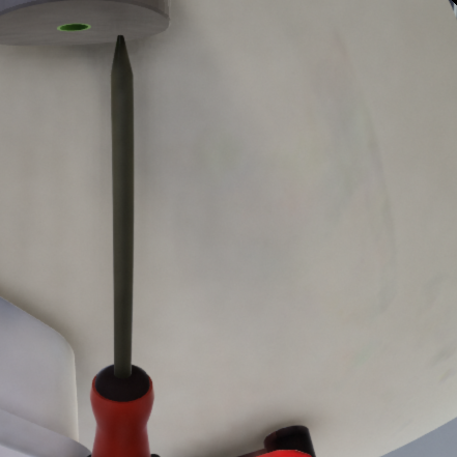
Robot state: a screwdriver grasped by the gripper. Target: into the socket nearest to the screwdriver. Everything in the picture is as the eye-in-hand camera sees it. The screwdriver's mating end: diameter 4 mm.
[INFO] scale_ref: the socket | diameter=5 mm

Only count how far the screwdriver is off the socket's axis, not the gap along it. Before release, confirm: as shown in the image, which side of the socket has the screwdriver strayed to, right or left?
Right

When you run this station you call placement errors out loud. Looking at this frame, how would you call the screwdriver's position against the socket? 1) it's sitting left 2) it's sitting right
2

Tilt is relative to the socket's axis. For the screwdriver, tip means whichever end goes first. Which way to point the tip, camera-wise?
Toward the camera.

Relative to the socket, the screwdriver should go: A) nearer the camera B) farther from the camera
B
